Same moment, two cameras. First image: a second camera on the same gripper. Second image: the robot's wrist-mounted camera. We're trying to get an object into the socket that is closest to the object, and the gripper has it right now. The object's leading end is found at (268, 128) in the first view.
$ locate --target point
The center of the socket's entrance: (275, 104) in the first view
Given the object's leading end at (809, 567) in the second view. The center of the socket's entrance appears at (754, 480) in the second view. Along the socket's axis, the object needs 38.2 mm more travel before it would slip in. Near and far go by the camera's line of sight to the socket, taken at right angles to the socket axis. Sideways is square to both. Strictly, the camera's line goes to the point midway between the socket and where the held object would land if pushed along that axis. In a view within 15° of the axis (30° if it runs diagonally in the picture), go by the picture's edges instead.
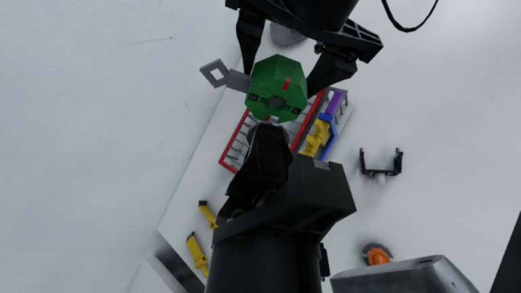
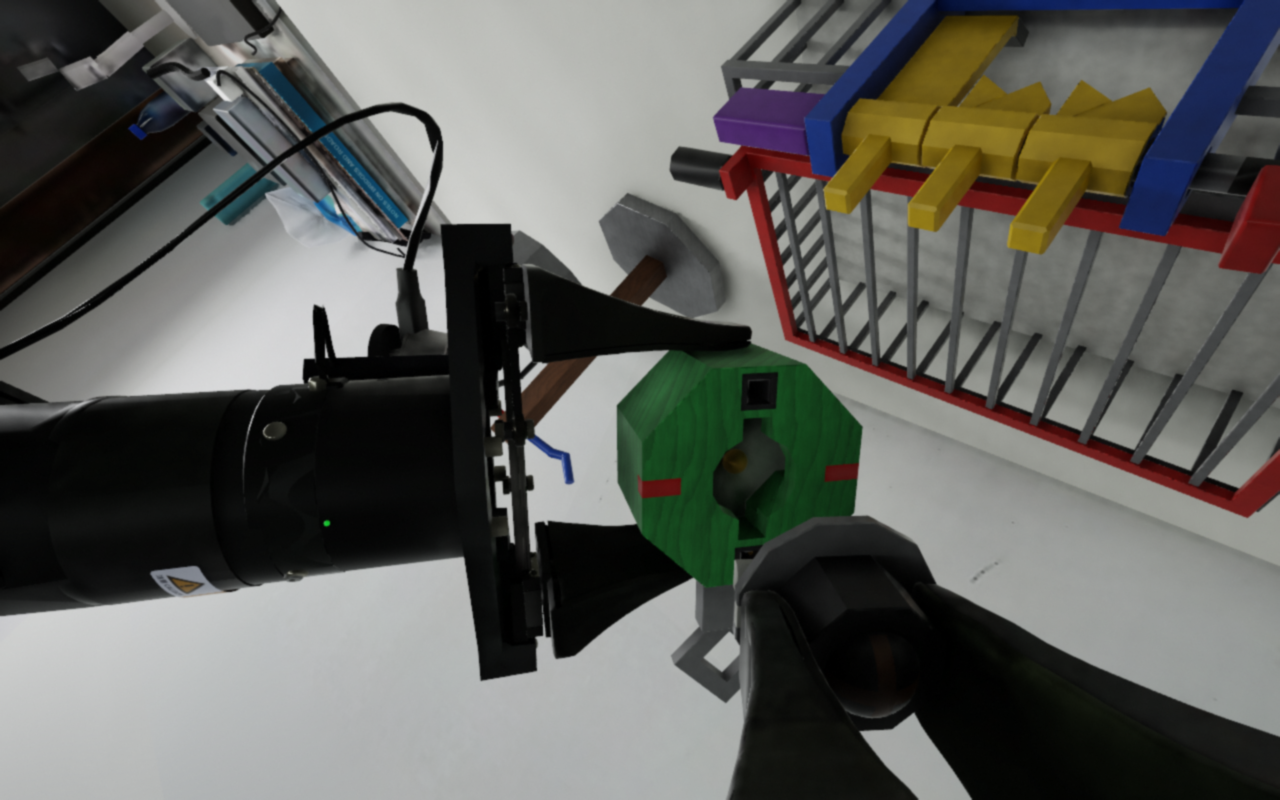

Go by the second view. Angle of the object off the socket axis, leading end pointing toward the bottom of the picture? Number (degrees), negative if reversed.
-9
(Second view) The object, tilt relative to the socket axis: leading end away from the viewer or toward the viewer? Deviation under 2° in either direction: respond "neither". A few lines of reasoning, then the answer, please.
If it were straight, the object would be seen about 41° from end-on
It's seen about 38° from end-on
Its rear end leans 41 - 38 = 3° toward the viewer, so its leading end points away from the viewer
=> away
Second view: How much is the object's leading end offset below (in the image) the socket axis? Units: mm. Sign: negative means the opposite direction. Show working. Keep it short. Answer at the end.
Leading end at (809, 567), socket at (754, 480)
Gap along the axis ≈ 38.2 mm
Pushed straight in, it lands at (744, 499)
Its miss has a component of 20.4 px toward the bottom of the picture
Scale that way ≈ 3.49 px/mm
Offset = 20.4 / 3.49 = 5.8 mm
=> 5.8
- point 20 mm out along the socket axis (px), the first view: (274, 117)
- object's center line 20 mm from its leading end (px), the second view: (844, 626)
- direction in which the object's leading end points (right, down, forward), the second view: [-0.05, -0.29, 0.95]
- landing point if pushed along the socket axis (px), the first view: (271, 101)
